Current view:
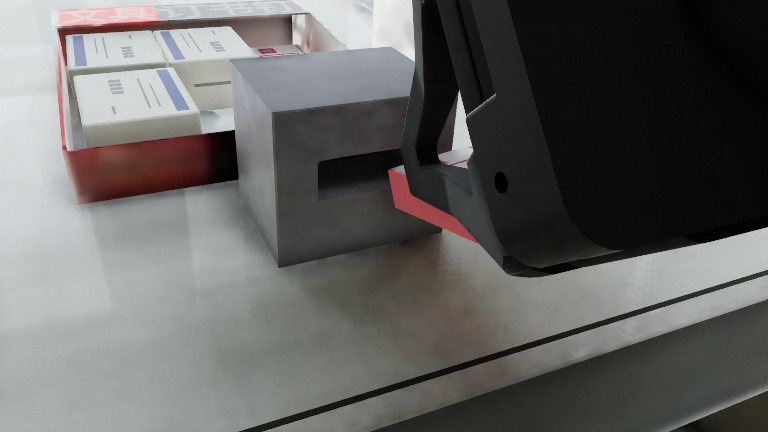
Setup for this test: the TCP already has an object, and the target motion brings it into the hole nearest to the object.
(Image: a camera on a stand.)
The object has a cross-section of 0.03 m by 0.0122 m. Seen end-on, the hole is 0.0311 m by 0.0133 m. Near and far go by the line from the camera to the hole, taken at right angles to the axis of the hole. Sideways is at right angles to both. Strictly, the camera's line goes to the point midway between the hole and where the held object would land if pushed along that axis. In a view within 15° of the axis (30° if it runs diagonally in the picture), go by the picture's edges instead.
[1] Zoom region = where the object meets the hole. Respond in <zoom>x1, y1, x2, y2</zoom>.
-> <zoom>220, 10, 570, 360</zoom>
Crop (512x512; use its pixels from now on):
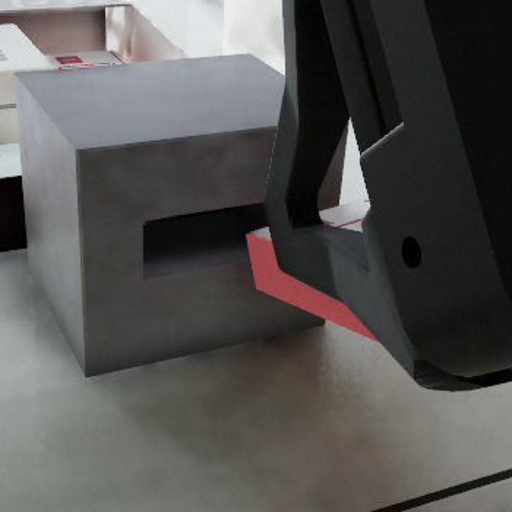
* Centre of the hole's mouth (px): (214, 238)
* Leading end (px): (313, 242)
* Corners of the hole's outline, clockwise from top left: (142, 220), (283, 198), (278, 255), (143, 279)
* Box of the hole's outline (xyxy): [142, 198, 283, 279]
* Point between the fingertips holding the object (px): (353, 224)
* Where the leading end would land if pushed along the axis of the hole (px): (301, 231)
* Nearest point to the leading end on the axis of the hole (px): (224, 250)

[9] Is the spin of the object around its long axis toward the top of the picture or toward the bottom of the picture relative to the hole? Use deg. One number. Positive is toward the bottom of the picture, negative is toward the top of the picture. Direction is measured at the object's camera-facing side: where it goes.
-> 6.7

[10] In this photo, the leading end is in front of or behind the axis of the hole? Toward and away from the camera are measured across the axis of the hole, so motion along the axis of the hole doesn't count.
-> Behind

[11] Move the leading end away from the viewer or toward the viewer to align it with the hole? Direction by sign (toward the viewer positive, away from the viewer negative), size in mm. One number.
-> 15

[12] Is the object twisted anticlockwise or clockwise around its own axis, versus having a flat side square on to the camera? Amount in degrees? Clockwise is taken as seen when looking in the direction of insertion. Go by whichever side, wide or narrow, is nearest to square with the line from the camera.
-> Anticlockwise, 29.7°

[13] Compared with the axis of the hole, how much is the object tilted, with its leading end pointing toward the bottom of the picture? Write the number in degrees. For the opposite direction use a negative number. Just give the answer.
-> 11.7

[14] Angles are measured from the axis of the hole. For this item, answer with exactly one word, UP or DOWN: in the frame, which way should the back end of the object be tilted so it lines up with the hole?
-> DOWN

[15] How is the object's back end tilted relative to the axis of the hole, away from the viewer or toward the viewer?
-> Toward

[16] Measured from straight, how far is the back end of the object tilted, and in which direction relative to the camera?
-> 13.9°, toward the camera
